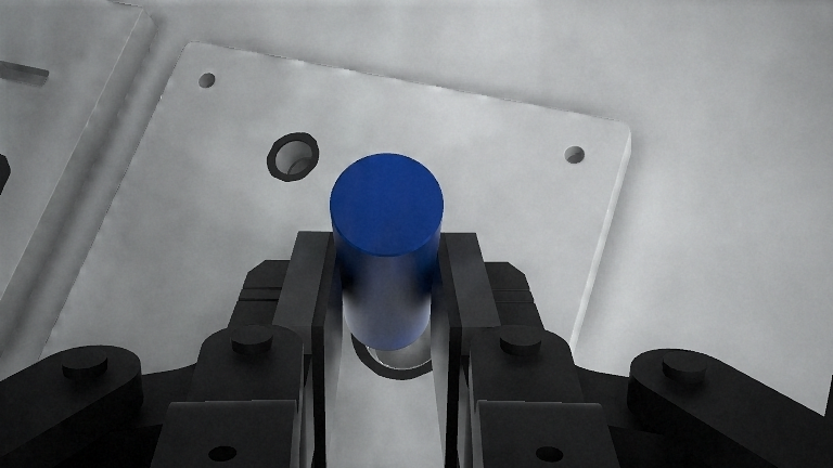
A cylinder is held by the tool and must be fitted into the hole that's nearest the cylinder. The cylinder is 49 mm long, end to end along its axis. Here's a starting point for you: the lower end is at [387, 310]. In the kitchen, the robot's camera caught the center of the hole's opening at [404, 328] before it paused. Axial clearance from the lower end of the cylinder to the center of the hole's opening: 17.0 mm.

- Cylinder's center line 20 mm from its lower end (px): [387, 273]
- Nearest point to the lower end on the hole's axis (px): [384, 300]
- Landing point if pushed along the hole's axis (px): [407, 337]

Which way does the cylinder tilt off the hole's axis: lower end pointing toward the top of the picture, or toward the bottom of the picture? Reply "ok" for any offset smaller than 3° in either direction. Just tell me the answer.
ok

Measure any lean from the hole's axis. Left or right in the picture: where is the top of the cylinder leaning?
Right

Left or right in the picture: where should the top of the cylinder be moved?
Left

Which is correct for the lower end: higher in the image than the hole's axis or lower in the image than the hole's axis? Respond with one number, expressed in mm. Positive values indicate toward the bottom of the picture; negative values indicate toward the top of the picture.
1.9
